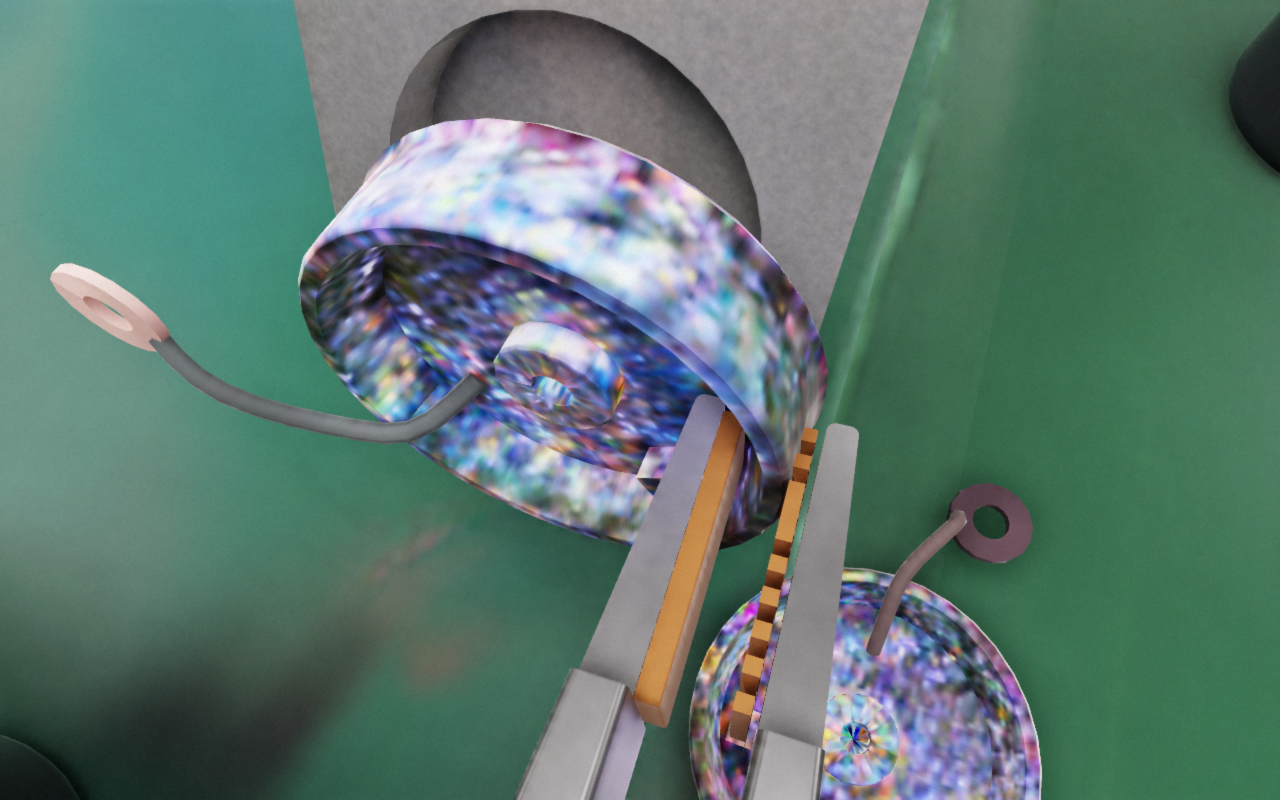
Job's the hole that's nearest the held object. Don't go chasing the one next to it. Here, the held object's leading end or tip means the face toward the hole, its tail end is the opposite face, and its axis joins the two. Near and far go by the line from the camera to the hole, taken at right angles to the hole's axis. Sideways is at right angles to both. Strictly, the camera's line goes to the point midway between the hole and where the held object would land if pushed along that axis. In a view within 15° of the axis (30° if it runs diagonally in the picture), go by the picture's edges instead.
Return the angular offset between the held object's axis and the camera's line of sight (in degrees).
56.2°

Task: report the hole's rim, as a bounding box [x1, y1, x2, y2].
[389, 10, 760, 383]

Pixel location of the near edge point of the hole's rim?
x=679, y=69

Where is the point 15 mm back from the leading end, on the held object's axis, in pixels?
x=548, y=396

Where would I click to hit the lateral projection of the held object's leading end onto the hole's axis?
x=477, y=327

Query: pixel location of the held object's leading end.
x=589, y=320

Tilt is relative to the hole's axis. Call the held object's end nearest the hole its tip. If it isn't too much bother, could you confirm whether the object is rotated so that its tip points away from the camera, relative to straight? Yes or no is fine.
No

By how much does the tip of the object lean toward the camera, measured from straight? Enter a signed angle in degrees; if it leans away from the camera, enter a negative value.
13.9°

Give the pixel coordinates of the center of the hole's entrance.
x=565, y=226

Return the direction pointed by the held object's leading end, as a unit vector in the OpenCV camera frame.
[0.36, -0.78, 0.50]

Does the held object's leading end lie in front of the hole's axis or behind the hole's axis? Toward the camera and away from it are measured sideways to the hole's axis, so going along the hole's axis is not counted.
In front

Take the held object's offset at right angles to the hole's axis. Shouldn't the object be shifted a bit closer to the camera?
No
